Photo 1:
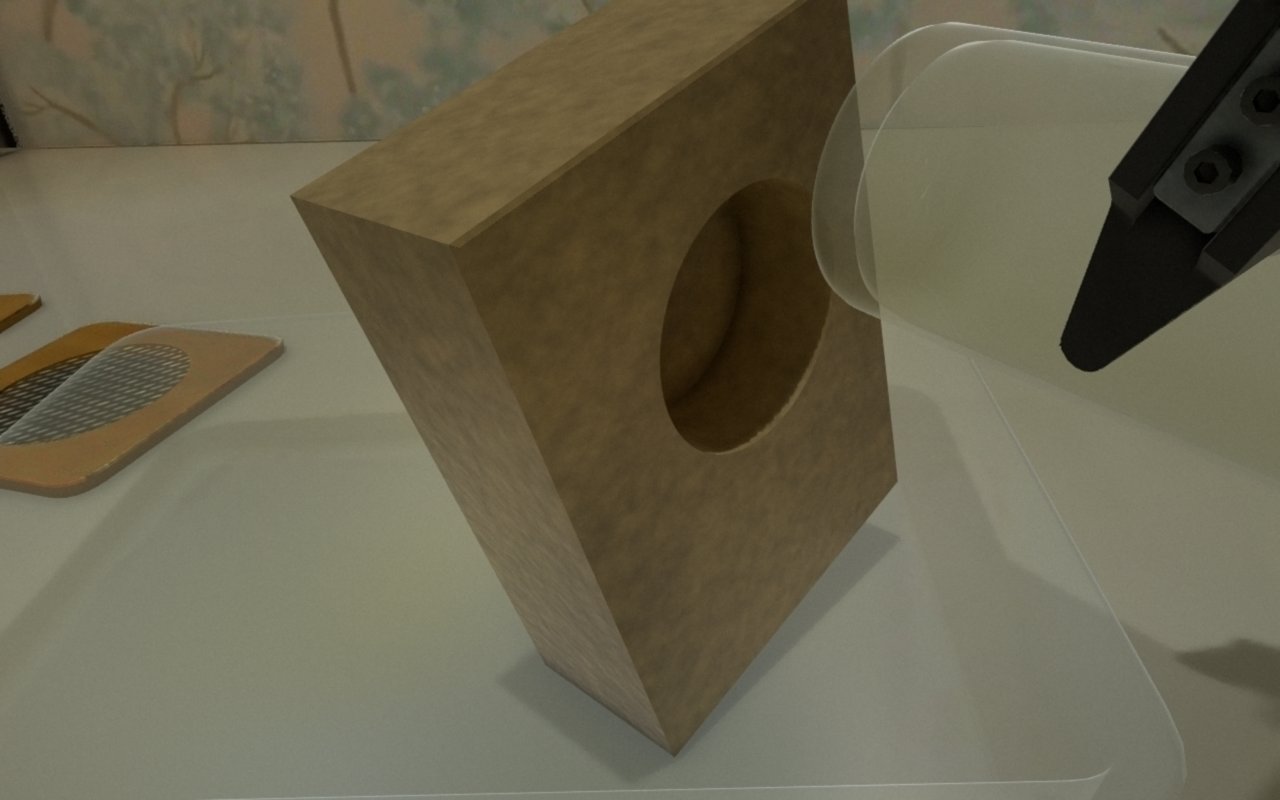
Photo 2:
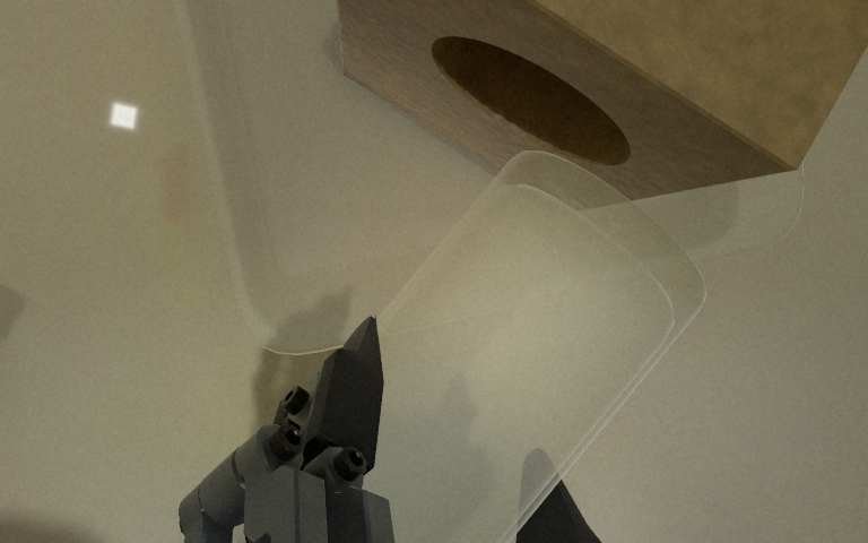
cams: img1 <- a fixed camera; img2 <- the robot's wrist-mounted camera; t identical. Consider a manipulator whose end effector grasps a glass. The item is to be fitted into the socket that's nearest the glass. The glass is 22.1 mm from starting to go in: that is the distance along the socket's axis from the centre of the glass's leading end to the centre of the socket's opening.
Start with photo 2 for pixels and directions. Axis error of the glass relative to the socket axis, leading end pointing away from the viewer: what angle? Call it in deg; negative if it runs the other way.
1
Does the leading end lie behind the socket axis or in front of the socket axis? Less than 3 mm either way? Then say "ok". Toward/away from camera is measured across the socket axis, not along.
In front
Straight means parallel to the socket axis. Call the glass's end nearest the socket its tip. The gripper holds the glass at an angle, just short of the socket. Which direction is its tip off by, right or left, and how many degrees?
Right, 10 degrees
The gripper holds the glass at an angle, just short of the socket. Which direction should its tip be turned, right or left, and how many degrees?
Left, 10 degrees
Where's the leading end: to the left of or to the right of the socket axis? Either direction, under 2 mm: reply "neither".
Right
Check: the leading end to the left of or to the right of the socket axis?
Right
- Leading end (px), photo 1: (902, 171)
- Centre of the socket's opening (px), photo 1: (755, 321)
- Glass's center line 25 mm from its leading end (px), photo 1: (1001, 200)
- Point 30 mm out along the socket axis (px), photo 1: (866, 354)
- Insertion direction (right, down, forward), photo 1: [-0.72, -0.29, 0.63]
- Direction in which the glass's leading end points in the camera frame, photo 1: [-0.61, -0.40, 0.69]
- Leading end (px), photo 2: (612, 221)
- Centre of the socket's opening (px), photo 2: (528, 105)
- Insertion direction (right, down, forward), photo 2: [0.50, -0.86, 0.03]
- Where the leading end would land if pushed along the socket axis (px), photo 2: (653, 150)
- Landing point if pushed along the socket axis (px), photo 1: (817, 159)
